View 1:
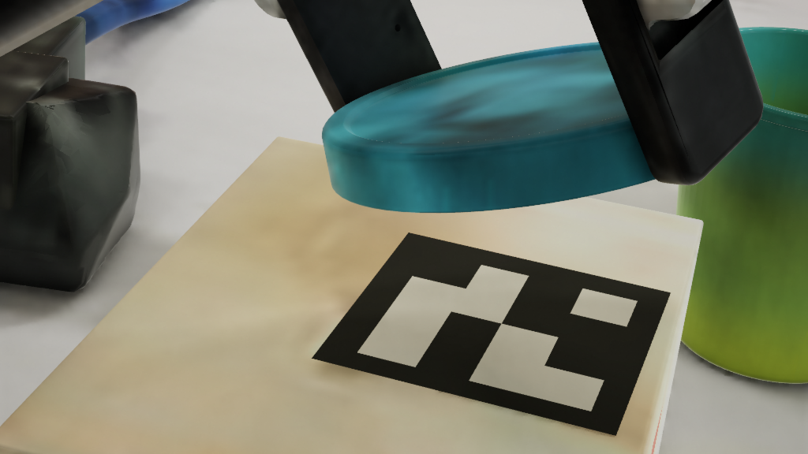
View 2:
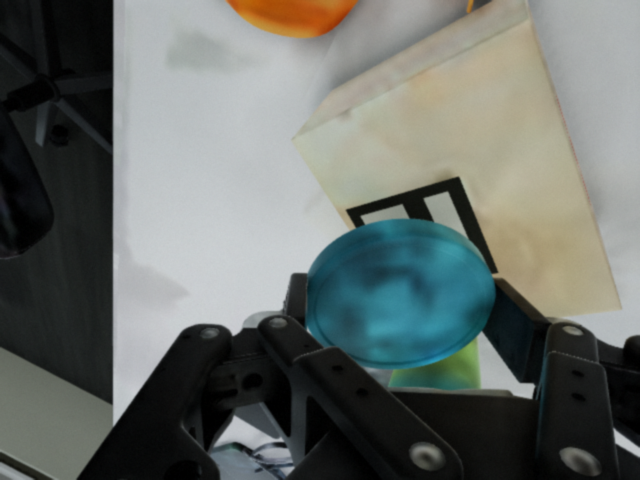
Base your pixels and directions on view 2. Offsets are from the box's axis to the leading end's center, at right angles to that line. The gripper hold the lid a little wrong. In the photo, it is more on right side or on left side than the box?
Left side

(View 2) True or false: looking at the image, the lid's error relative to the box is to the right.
False

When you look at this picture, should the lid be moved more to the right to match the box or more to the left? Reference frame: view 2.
right

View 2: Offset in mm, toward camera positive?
-9.7 mm

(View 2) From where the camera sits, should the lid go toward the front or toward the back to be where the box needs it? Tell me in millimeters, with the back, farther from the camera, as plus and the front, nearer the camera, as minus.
-9.7 mm

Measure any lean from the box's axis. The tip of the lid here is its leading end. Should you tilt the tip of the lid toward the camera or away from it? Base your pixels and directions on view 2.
toward

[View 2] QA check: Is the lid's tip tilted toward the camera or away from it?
The tip is tilted 4° away from the camera.

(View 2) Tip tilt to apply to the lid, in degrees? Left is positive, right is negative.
-18°
